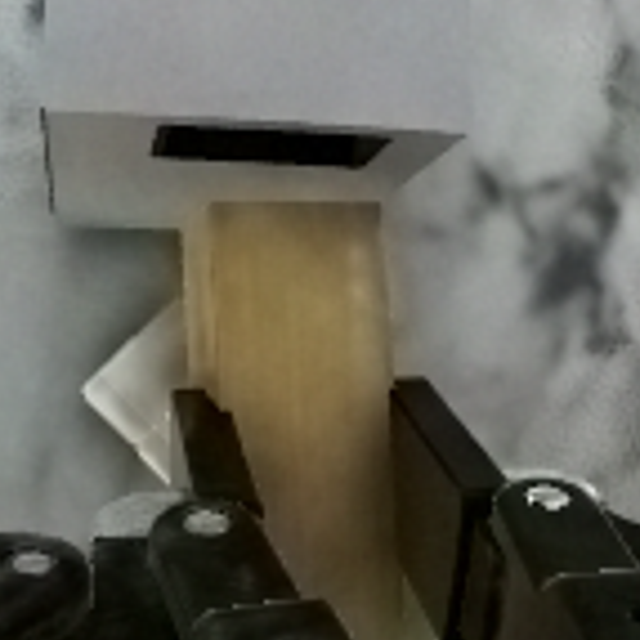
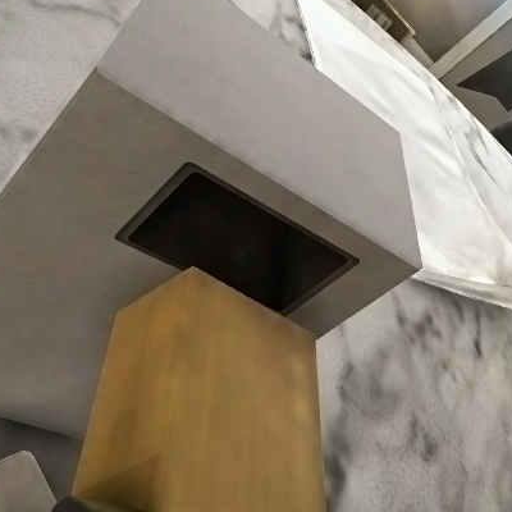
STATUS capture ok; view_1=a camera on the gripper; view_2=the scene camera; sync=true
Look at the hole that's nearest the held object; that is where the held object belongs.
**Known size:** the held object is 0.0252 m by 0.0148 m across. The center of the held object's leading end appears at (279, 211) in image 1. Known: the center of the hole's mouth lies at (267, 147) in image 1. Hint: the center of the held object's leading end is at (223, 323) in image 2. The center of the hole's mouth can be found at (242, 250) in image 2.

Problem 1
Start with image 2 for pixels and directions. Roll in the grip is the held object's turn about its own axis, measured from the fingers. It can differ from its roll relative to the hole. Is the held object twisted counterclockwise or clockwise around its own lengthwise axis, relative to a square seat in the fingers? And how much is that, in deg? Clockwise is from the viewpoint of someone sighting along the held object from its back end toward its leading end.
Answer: 9.6 deg clockwise
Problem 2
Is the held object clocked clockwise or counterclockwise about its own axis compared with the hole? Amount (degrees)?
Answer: 10.4 deg clockwise
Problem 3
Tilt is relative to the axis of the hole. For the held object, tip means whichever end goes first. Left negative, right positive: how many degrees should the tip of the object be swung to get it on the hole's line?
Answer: 4.6°
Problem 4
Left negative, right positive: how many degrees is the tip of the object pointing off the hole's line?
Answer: -4.6°
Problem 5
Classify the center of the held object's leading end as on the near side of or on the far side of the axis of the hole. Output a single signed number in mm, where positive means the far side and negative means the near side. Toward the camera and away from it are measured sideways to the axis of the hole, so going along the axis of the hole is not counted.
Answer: 8
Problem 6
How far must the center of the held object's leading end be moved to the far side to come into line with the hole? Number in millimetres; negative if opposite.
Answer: -8
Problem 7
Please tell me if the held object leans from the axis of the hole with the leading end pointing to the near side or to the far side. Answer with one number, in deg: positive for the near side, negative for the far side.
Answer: 1.4
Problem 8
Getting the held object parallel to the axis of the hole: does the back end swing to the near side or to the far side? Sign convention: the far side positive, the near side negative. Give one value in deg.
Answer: -1.4
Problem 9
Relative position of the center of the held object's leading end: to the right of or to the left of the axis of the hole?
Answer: left
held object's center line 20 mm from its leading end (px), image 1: (288, 353)
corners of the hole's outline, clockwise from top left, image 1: (169, 126), (382, 138), (353, 166), (160, 156)
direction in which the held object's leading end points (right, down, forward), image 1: [-0.04, -0.99, 0.11]
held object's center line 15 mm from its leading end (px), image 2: (214, 431)
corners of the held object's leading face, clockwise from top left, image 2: (115, 311), (193, 262), (317, 333), (246, 370)
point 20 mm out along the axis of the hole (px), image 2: (221, 379)
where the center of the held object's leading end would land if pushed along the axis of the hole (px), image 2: (230, 282)
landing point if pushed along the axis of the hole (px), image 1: (280, 160)
